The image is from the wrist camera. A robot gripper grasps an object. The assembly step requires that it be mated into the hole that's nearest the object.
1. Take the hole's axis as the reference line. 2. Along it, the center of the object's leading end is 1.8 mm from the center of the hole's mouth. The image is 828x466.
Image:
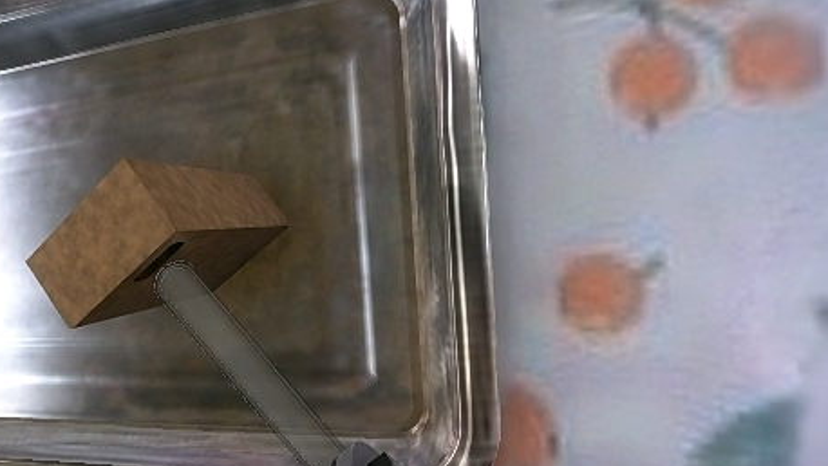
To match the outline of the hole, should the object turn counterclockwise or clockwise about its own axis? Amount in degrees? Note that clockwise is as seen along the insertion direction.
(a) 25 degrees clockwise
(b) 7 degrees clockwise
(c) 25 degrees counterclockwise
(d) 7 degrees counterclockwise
c

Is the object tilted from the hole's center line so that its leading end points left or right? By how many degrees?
5 degrees left

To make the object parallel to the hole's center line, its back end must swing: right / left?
Left
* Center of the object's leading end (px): (163, 267)
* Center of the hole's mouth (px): (159, 262)
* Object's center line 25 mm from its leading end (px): (232, 348)
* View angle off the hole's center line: 74 degrees
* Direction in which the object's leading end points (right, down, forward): [-0.65, -0.75, 0.13]
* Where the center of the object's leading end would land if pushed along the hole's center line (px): (159, 261)
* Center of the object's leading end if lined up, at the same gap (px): (163, 268)
